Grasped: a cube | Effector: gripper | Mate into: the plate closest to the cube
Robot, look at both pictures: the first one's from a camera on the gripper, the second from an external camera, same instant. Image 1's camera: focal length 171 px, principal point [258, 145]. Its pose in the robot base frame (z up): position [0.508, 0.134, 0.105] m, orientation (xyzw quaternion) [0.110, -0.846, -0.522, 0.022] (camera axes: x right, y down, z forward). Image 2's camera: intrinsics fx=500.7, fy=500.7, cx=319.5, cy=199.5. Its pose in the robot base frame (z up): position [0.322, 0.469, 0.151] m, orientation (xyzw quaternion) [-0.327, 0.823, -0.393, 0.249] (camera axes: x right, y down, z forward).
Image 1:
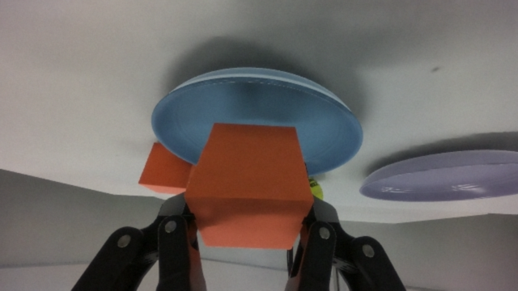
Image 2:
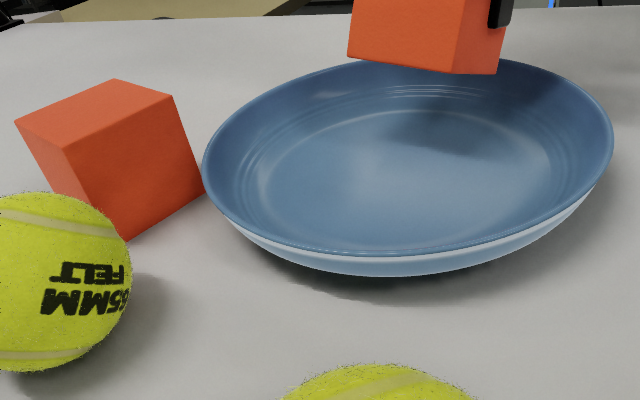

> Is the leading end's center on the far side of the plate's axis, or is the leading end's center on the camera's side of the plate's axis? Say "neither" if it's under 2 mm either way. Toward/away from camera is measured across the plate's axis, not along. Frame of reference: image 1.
Camera's side
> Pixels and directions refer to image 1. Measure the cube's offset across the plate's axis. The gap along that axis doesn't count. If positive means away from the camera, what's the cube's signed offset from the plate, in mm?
-34.9 mm
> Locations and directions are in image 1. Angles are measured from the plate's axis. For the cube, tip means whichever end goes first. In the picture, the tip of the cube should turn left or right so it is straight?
right
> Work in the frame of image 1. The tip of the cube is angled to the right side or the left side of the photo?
It is angled to the left side.
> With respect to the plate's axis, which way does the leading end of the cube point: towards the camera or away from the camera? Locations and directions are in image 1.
Away
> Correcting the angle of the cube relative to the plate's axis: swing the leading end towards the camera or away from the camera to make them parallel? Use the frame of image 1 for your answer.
Towards
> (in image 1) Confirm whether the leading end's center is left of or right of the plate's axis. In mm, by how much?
1.7 mm left
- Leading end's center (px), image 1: [253, 154]
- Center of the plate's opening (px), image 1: [255, 153]
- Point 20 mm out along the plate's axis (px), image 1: [254, 171]
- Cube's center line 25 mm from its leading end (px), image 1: [252, 178]
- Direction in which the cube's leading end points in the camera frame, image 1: [0.02, -0.65, 0.76]
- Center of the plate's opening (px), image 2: [392, 123]
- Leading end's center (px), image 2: [422, 66]
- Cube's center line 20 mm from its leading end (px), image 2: [429, 27]
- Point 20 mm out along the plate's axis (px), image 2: [389, 87]
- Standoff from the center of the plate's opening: 17.2 mm
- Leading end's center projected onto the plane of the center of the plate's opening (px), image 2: [423, 96]
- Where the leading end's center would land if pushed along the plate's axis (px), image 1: [255, 137]
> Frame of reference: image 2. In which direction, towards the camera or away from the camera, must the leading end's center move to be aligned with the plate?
Towards
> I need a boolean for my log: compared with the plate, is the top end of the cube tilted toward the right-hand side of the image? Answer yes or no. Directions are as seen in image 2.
yes
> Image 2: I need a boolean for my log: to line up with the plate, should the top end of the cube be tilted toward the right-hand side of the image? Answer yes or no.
no
